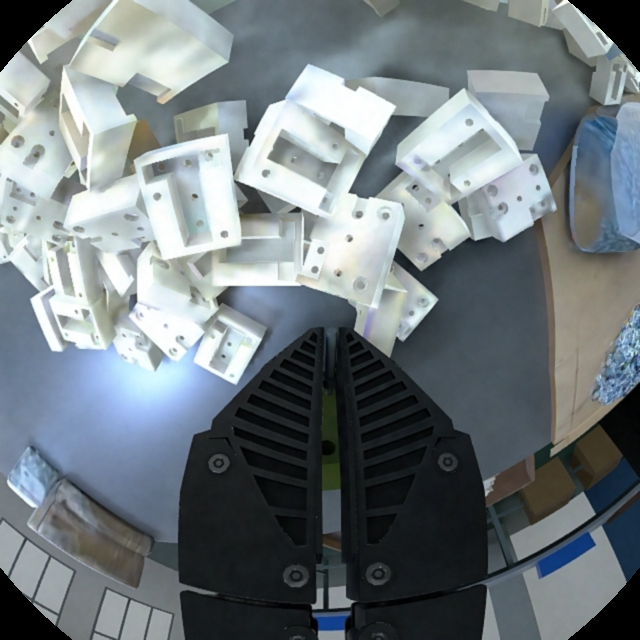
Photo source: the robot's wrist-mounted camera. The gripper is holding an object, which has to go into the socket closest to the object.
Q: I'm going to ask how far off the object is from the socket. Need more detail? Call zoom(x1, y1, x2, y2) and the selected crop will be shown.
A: zoom(210, 300, 400, 490)
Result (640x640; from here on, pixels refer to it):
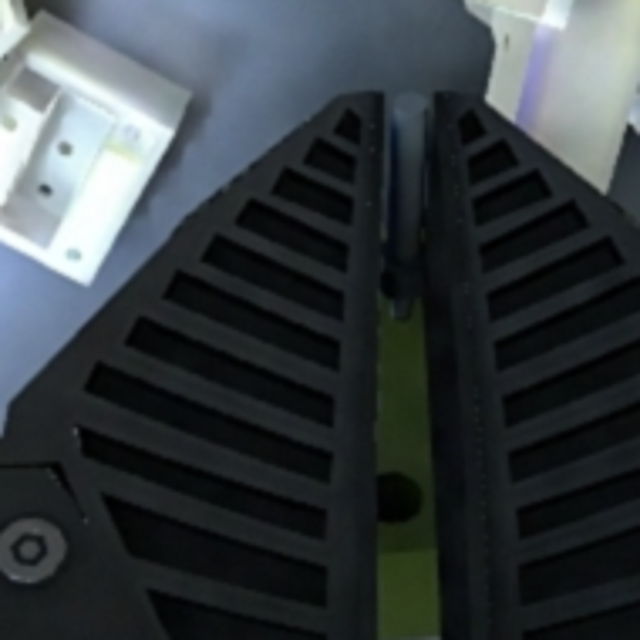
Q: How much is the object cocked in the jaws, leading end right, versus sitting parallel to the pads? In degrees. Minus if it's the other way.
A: -1
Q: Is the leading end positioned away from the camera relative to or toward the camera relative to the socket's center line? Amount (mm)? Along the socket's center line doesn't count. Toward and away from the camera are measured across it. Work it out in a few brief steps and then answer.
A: Leading end at (400, 312), socket at (392, 497)
Gap along the axis ≈ 24.6 mm
Pushed straight in, it lands at (393, 455)
Its miss has a component of 42.3 px away from the camera
Scale that way ≈ 6.11 px/mm
Offset = 42.3 / 6.11 = 6.9 mm
So: away, 6.9 mm
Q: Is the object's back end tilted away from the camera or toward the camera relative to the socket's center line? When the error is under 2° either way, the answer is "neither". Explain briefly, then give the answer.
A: Leading end at (400, 312)
20 mm back along its center line: (408, 172)
If it were straight, that would be at (407, 159)
The difference has a component of 11.5 px toward the camera
At about 5.48 px/mm, that's 11.5 / 5.48 = 2.1 mm
Its back end leans asin(2.1 / 20) = 6° that way, so its leading end points away from the camera
So: toward
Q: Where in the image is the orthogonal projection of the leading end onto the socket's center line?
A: (400, 355)
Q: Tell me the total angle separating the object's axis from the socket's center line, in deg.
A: 6°
